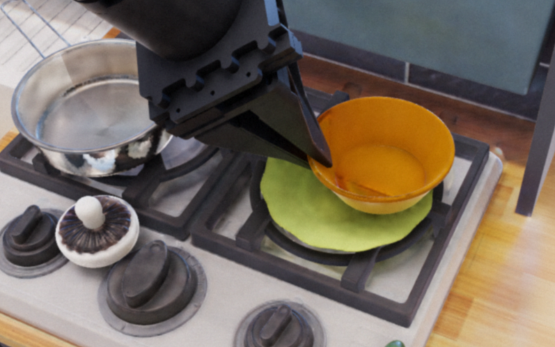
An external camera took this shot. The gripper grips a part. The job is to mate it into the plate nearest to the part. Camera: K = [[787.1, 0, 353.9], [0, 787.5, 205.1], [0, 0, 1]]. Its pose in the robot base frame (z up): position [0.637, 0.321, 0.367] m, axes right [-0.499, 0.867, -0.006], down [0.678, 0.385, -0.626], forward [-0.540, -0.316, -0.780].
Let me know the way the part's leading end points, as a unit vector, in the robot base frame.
[0.06, 0.05, -1.00]
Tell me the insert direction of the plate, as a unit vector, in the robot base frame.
[0.00, 0.00, -1.00]
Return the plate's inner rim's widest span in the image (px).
140
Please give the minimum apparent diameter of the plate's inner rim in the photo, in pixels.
107
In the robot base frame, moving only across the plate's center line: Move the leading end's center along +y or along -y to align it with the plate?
-y
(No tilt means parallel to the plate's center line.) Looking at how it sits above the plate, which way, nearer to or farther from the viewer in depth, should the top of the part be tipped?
Toward the viewer
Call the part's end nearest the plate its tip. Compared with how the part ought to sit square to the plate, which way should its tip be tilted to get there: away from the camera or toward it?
Away from the camera
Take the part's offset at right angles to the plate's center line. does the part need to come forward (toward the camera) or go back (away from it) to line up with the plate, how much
back, 5.5 mm
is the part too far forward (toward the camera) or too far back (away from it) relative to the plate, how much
too far forward, 5.5 mm
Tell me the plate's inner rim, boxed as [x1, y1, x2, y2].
[281, 127, 421, 234]
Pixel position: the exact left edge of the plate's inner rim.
[281, 177]
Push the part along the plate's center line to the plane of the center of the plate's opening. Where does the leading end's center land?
[379, 185]
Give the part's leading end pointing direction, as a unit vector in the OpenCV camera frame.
[0.02, 0.68, 0.73]
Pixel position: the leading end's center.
[380, 180]
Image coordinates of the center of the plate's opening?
[351, 178]
